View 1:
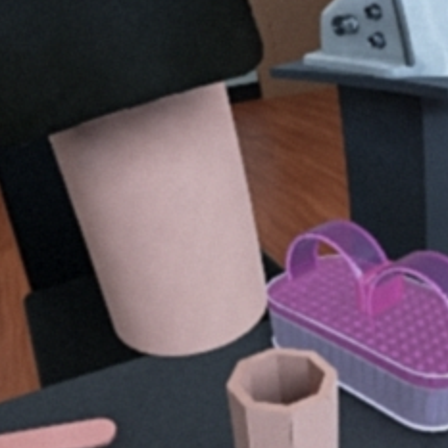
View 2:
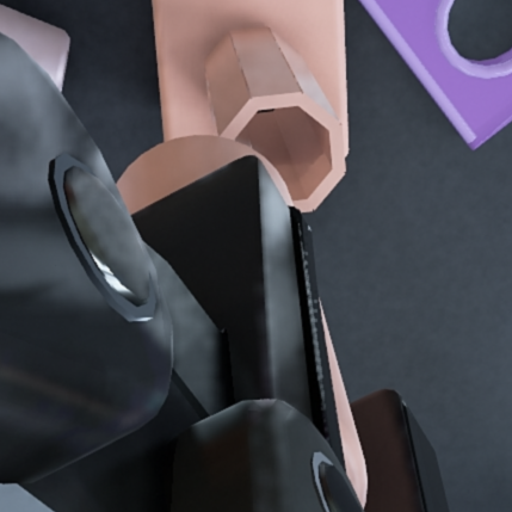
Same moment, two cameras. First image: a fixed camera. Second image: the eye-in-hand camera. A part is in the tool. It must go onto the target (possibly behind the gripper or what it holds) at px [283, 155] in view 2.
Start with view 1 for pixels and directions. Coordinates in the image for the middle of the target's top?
[281, 378]
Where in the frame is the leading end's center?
[189, 305]
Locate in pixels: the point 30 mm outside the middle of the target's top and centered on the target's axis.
[250, 137]
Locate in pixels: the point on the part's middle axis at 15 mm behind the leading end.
[159, 189]
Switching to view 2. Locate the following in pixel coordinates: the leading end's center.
[201, 223]
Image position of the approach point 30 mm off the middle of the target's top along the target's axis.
[315, 244]
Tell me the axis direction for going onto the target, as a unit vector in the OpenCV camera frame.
[-0.14, -0.34, 0.93]
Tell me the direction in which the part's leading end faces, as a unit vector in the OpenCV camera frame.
[-0.16, -0.43, 0.89]
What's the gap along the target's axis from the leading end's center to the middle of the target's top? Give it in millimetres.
11.3 mm
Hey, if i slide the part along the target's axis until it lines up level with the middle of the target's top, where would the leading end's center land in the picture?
[197, 191]
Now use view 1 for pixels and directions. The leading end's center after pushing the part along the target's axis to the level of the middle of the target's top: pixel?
[204, 383]
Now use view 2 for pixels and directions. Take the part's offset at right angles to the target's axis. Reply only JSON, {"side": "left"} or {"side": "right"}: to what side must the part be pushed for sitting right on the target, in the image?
{"side": "right"}
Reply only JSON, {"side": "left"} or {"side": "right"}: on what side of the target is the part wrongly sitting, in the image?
{"side": "left"}
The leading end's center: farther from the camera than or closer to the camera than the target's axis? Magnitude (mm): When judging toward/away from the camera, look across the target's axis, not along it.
1.7 mm farther
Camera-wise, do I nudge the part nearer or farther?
nearer
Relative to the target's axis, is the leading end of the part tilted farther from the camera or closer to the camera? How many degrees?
6.0° closer
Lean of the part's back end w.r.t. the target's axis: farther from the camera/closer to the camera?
farther
